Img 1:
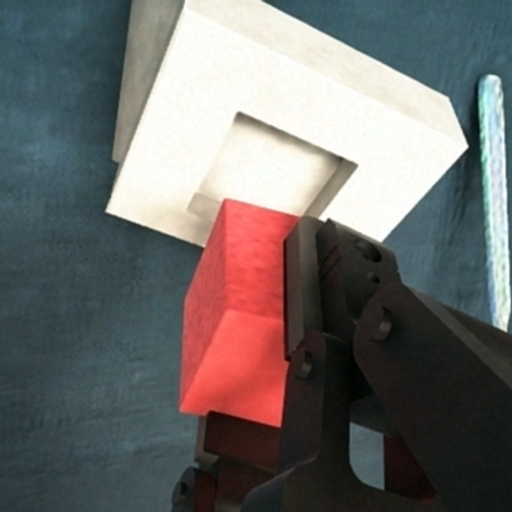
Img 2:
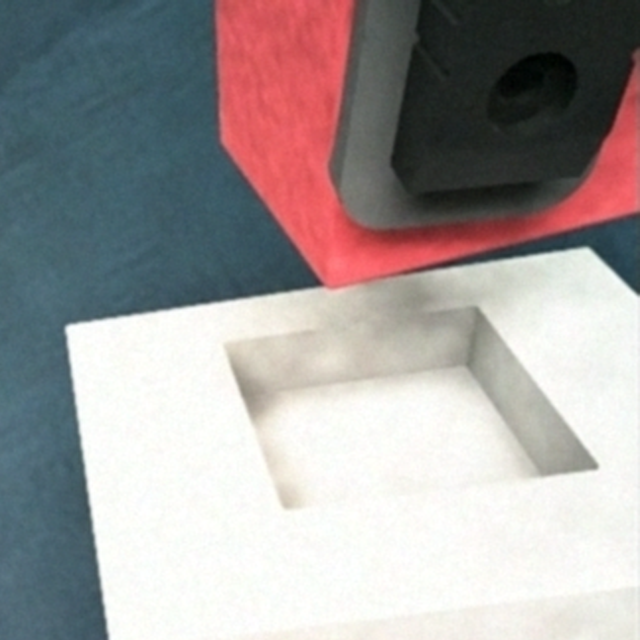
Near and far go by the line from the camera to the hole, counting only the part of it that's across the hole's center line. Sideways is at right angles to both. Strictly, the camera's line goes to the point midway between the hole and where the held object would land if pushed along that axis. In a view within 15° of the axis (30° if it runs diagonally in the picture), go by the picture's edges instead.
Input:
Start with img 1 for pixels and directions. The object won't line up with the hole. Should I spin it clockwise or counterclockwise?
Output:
Spin it 7° clockwise.

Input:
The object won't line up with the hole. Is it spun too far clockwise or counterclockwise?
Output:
It's spun 7° too far counterclockwise.

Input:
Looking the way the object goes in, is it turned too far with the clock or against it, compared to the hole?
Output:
Against it

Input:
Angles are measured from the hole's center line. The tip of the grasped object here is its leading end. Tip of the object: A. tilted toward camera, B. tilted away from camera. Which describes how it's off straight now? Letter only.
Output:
B

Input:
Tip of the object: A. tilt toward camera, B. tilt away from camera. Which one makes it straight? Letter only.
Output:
A

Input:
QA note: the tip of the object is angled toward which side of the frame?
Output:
Left

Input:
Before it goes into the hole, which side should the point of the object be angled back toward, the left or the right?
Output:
It should be angled back toward the right.
